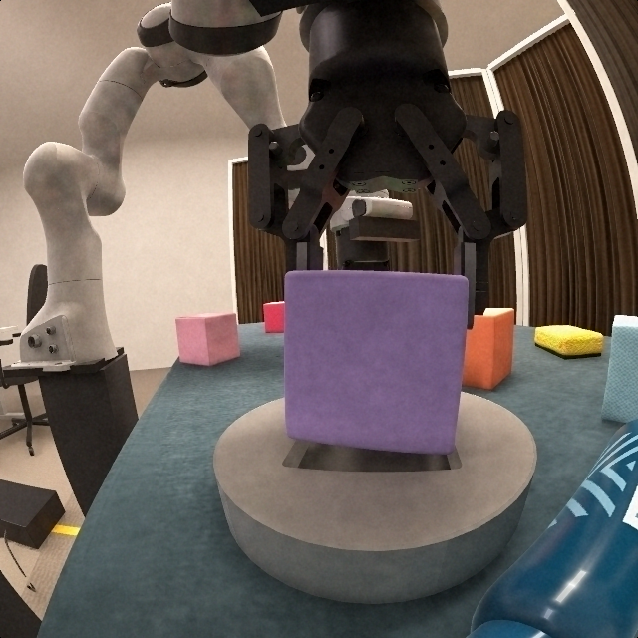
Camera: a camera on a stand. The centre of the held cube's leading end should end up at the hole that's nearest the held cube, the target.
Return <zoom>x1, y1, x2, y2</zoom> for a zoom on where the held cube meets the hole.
<zoom>250, 270, 550, 570</zoom>
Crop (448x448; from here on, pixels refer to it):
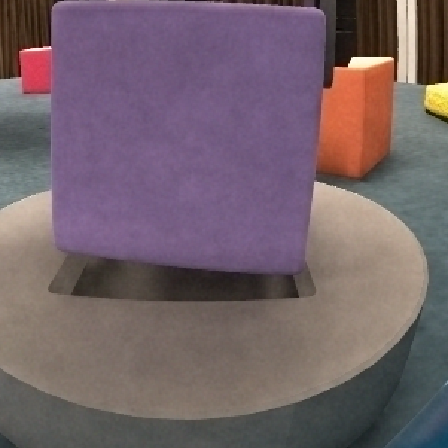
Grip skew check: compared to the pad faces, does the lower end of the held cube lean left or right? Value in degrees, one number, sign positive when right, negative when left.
0
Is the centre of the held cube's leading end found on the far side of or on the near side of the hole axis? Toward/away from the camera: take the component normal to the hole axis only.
far side
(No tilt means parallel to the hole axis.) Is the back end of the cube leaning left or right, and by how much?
Right, 4°
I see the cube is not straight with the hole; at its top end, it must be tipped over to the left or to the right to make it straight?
It must be tipped to the left.
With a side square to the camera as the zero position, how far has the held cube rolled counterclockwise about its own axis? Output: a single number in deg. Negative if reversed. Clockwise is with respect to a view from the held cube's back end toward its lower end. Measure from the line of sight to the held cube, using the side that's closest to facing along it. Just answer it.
-5
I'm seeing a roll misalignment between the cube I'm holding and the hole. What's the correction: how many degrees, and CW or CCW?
4° CCW
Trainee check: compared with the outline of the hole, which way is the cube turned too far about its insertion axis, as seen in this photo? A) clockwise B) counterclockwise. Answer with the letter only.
A
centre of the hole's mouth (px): [186, 239]
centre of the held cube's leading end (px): [189, 219]
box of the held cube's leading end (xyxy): [52, 178, 302, 278]
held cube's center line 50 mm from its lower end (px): [196, 71]
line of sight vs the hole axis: 63°
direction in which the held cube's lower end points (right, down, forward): [-0.01, 0.99, 0.10]
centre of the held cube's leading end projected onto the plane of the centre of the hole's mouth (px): [189, 230]
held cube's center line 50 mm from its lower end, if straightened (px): [186, 71]
